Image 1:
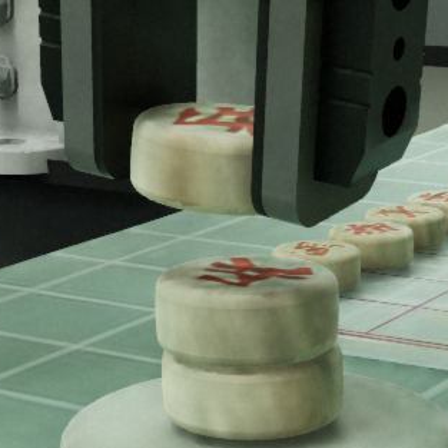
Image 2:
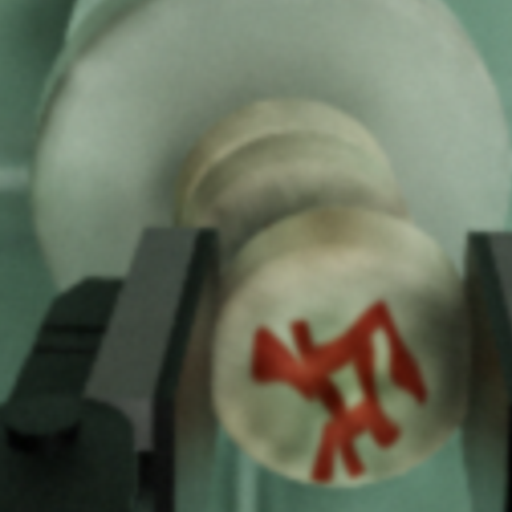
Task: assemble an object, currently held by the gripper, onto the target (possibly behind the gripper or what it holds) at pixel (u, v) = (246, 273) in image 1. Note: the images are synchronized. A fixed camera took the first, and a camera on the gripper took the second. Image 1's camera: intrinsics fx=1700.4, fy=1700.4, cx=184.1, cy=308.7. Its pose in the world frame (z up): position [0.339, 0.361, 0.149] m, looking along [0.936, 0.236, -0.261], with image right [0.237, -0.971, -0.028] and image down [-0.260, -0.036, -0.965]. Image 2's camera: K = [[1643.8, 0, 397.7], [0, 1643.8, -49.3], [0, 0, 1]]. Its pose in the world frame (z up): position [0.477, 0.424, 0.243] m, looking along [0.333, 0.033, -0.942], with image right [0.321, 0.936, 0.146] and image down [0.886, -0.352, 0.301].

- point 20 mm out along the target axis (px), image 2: (323, 384)
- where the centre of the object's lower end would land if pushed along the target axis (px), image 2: (329, 262)

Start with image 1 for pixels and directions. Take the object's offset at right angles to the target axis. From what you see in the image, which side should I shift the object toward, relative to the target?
The right
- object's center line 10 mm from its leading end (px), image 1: (227, 120)

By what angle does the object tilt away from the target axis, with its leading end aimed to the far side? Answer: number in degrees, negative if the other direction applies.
4

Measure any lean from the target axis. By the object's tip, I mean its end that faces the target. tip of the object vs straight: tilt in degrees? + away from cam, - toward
+4°
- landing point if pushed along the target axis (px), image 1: (223, 274)
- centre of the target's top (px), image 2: (302, 277)
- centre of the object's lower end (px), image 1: (221, 193)

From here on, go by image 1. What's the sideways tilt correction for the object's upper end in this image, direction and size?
Left, 6°

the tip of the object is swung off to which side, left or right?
left

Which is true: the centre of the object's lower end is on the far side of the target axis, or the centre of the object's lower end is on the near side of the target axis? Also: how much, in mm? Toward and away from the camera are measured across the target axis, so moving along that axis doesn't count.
0.1 mm to the far side

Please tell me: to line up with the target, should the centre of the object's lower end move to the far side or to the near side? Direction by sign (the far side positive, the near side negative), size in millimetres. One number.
-0.1
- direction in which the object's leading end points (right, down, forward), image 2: [-0.03, -0.30, 0.95]
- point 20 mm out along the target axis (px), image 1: (243, 128)
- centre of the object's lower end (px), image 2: (341, 318)
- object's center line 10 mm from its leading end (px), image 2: (341, 376)

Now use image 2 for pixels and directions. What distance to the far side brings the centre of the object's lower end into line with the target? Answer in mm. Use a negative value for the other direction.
1.0

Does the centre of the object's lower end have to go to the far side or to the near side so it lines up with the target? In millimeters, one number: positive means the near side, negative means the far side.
-1.0

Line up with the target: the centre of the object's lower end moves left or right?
left

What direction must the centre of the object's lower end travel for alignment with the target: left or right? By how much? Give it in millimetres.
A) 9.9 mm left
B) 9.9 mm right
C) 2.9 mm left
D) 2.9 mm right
C
